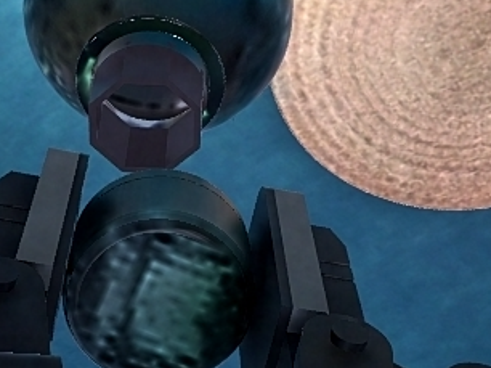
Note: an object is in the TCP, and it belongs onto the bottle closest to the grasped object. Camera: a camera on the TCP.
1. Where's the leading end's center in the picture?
(160, 250)
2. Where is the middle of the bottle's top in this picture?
(145, 127)
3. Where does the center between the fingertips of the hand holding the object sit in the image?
(163, 239)
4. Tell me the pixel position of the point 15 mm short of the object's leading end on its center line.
(158, 294)
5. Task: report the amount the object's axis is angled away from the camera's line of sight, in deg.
26°
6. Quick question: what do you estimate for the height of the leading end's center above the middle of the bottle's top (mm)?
45.2 mm
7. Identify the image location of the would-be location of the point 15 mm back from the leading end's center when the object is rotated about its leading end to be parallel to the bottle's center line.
(155, 312)
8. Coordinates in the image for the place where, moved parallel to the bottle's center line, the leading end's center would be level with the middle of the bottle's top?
(173, 104)
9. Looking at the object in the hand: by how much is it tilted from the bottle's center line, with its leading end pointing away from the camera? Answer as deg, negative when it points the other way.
13
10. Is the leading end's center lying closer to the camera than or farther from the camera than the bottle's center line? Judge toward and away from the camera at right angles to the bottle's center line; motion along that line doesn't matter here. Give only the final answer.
Closer
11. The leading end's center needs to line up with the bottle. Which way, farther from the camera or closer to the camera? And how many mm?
Farther, 5.9 mm
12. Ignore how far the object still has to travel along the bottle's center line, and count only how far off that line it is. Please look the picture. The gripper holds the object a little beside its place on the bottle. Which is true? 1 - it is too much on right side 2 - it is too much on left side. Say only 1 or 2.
1
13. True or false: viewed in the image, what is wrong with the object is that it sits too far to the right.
True
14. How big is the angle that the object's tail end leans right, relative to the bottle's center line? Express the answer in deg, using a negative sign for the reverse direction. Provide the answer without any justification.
1
